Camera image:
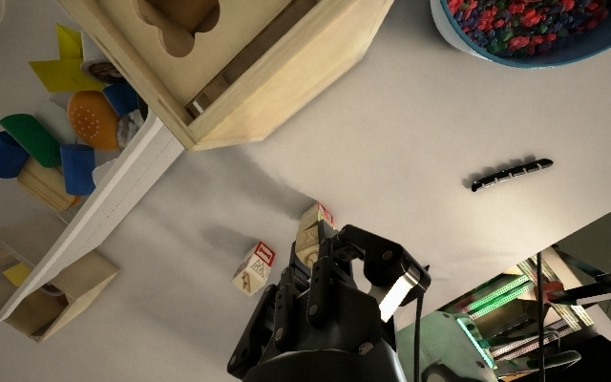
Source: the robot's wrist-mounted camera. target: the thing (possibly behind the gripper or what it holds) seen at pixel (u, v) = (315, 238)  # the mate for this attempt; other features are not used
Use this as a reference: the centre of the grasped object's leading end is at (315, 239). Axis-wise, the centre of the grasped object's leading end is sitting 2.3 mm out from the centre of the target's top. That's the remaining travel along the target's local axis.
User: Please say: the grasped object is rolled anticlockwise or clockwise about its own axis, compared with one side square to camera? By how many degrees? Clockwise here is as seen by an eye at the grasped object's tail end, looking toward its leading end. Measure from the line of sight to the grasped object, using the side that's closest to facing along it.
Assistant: anticlockwise, 23.3 degrees
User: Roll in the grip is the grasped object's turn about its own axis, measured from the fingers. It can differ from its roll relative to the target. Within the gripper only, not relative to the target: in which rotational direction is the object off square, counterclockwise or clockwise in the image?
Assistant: Clockwise
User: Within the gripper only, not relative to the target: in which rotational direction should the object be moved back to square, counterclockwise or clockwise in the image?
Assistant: Counterclockwise
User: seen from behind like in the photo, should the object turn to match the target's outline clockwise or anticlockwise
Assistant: anticlockwise
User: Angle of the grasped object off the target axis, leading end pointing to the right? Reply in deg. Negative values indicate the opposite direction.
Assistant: -4.4
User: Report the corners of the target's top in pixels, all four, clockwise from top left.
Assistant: (295, 237), (317, 219), (336, 240), (313, 256)
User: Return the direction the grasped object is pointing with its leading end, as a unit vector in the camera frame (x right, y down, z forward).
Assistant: [0.01, -0.34, 0.94]
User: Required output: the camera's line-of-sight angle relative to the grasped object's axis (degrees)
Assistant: 33.8 degrees
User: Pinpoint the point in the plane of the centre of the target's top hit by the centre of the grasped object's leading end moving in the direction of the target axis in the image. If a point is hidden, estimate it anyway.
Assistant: (315, 238)
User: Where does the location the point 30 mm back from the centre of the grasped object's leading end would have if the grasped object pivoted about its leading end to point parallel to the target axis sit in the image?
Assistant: (314, 256)
